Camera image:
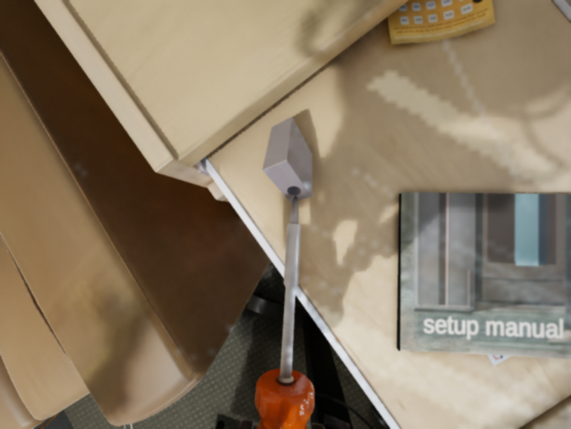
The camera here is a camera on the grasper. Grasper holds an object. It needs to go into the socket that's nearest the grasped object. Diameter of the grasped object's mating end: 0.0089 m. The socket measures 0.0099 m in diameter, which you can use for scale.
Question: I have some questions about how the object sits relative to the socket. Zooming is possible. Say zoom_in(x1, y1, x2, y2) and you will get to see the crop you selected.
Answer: zoom_in(230, 160, 330, 260)
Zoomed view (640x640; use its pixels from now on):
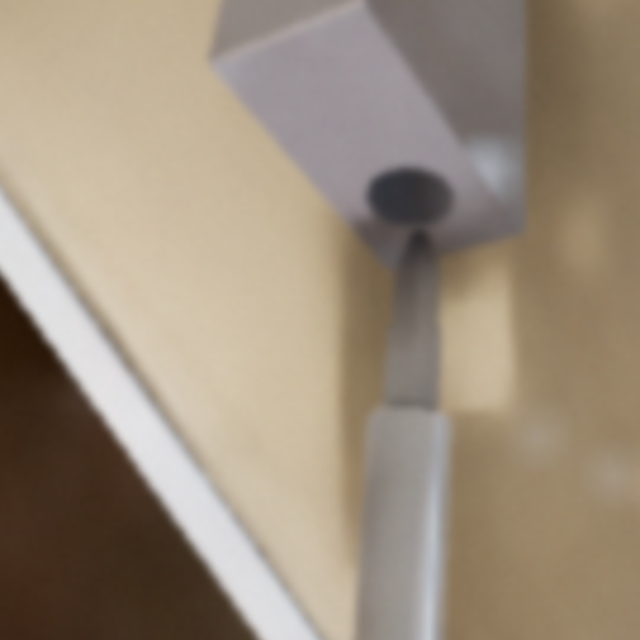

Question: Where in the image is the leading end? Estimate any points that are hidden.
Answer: [420, 233]

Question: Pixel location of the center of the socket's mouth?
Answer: [410, 197]

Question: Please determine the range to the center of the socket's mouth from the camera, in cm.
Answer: 12.5 cm

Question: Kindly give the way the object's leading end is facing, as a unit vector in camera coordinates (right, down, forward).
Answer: [0.07, -0.94, 0.34]

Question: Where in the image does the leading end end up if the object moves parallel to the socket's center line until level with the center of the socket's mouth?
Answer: [420, 222]

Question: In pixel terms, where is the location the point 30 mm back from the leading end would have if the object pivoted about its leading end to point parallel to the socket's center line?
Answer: [404, 472]

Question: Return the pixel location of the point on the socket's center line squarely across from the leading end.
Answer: [409, 208]

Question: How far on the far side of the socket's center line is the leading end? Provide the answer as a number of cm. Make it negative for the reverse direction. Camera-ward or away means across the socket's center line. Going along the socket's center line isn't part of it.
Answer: +0.43

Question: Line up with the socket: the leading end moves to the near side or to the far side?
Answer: near side

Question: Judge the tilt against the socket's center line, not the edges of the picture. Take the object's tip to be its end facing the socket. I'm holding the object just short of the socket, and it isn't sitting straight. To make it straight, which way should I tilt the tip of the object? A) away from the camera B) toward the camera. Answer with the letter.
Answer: A

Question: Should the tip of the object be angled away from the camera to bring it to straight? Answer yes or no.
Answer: yes

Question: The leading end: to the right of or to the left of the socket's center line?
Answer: right

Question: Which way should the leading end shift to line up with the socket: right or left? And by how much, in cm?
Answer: left, 0.14 cm
